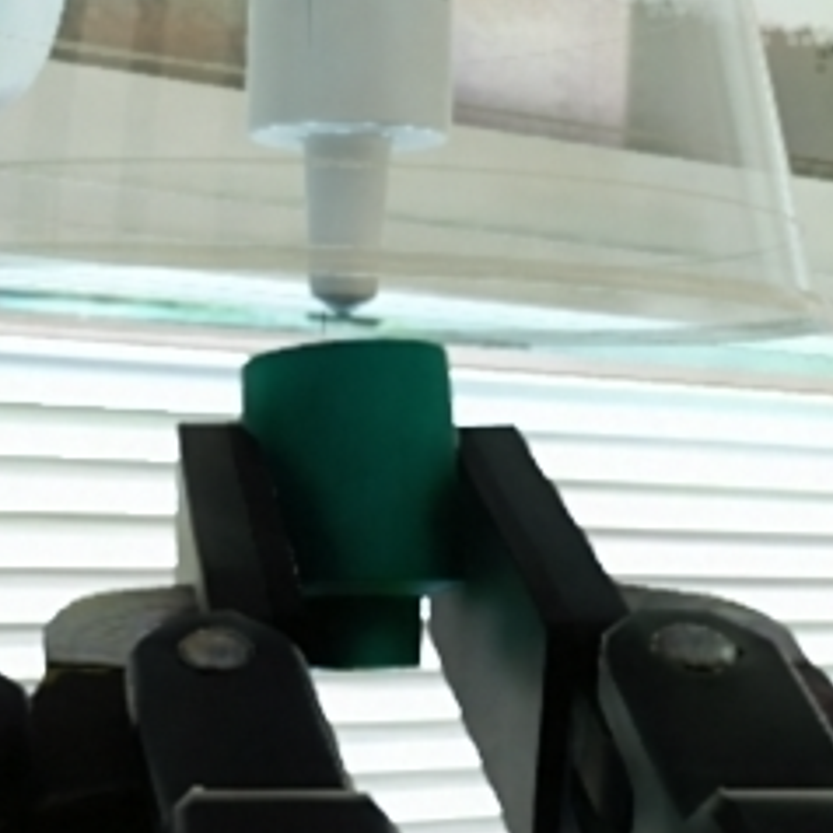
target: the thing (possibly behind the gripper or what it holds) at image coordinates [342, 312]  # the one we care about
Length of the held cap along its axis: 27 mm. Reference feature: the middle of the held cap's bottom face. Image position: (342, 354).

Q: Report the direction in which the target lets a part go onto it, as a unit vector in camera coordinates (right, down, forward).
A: [0.05, -0.99, 0.11]
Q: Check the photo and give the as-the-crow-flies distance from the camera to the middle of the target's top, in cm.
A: 16.8 cm
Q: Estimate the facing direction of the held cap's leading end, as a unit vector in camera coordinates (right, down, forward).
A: [0.00, -0.96, 0.27]
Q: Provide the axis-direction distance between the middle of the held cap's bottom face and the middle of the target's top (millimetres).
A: 3.6 mm
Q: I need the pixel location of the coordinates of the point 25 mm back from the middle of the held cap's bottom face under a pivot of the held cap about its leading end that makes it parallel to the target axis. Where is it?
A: (334, 640)
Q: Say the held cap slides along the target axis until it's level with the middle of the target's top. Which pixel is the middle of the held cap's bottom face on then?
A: (343, 313)
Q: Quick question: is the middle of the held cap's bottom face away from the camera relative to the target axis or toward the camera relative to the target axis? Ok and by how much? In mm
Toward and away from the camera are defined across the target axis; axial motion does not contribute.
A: Can't tell exactly from this view: probably between 2.0 mm toward and 17.0 mm away. A closer look or another angle would help.
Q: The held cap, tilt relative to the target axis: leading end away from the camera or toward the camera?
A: away
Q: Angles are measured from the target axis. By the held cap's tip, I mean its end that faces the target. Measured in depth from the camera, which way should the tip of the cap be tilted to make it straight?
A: Toward the camera
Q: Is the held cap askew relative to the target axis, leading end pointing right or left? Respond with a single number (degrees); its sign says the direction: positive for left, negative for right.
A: 4.6
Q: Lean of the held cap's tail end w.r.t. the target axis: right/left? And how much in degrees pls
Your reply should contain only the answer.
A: right, 4.6 deg
